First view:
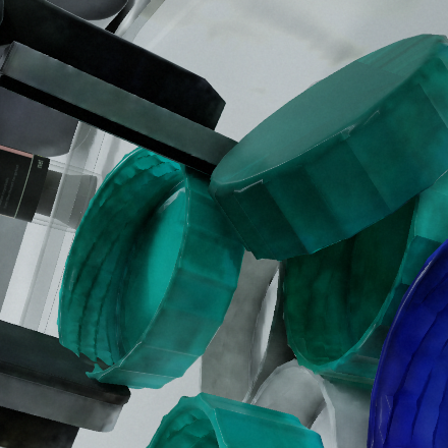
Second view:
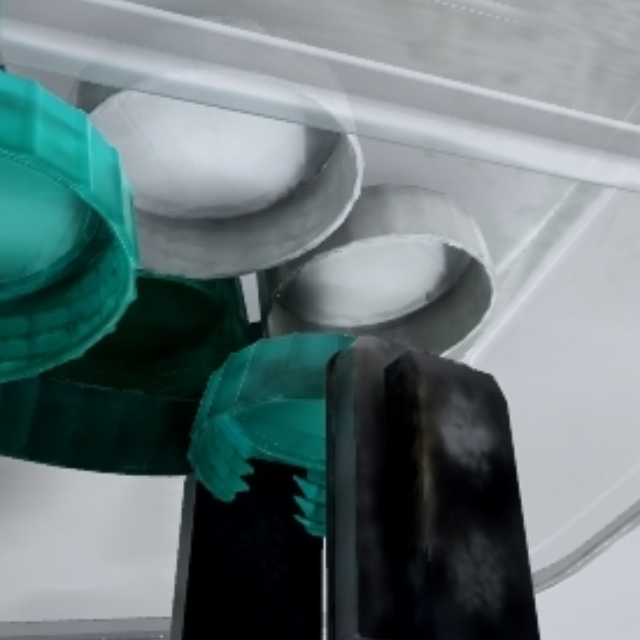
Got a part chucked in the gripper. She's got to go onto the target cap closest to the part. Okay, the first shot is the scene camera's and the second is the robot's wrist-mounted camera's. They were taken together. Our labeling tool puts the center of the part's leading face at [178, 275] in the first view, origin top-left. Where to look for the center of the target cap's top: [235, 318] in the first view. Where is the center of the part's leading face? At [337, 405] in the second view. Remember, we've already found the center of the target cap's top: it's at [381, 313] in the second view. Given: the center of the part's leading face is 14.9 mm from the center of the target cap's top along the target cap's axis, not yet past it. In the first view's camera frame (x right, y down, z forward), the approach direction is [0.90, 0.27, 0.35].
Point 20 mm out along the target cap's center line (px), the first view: [132, 294]
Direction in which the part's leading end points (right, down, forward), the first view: [0.74, 0.33, 0.58]
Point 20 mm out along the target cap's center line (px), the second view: [406, 420]
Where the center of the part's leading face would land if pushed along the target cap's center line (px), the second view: [323, 326]
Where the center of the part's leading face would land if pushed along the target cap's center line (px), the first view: [257, 295]
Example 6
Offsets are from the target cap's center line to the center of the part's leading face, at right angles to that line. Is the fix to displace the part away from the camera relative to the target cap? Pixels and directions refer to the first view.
Yes
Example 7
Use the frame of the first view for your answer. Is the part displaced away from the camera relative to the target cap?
No
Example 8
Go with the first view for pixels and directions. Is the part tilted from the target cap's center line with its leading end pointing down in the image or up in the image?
Down
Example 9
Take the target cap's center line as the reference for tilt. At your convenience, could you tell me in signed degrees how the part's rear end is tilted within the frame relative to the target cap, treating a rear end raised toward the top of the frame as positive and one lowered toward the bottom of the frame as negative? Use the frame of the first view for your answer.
+3°
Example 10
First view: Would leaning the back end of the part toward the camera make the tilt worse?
Yes
